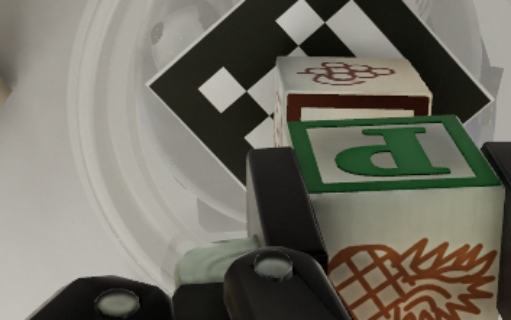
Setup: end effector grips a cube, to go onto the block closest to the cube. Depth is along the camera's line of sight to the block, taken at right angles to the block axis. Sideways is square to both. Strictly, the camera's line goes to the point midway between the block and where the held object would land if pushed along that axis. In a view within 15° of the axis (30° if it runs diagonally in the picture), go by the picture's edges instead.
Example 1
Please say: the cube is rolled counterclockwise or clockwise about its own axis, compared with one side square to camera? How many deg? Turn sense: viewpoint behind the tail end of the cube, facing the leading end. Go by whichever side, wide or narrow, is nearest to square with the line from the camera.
Clockwise, 20°

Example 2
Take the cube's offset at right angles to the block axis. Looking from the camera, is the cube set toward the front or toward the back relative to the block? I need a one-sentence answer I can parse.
It is set toward the front.

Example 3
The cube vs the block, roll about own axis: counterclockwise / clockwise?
Counterclockwise
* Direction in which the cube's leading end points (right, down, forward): [-0.02, -0.34, 0.94]
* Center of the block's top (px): (354, 162)

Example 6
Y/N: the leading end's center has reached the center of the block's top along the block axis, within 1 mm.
No
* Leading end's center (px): (368, 196)
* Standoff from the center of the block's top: 31.2 mm
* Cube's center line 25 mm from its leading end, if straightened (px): (391, 256)

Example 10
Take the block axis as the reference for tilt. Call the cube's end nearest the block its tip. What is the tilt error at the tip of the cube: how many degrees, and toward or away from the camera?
4° toward the camera

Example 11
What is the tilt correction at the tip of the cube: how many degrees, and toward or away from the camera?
4° away from the camera
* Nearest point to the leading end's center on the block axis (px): (376, 222)

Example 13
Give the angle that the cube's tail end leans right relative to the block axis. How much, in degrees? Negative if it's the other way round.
0
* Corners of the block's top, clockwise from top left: (283, 89), (434, 92), (422, 232), (277, 229)
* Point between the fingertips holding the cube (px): (384, 199)
